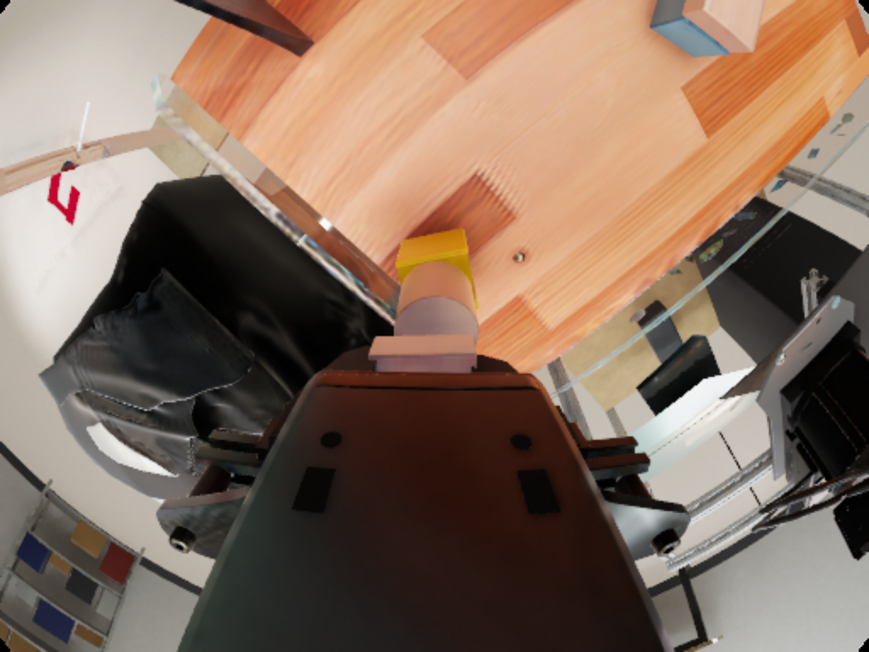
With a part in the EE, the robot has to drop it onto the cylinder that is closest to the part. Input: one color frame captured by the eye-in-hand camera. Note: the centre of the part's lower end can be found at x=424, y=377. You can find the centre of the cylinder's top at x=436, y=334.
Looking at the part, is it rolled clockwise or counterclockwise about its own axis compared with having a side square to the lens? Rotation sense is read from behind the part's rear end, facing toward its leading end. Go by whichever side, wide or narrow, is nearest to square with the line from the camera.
Counterclockwise
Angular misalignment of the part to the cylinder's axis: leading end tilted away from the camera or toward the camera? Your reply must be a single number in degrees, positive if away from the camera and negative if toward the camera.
13
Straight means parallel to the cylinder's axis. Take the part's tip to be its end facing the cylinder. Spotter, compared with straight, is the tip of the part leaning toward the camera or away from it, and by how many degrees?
Away from the camera, 13°
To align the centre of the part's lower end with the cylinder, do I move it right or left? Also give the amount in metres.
Right, 0.0035 m
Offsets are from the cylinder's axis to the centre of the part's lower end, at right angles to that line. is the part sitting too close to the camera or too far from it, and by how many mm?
too far from the camera, 7.7 mm
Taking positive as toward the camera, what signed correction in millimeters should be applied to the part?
+7.7 mm
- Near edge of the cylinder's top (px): x=437, y=295
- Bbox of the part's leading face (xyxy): [374, 333, 472, 416]
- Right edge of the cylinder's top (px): x=479, y=335
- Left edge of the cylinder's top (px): x=393, y=333
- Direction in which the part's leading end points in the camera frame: [-0.01, -0.33, 0.94]
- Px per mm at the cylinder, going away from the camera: 2.5
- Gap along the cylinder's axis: 0.0136 m
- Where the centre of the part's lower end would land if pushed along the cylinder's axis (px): x=425, y=352
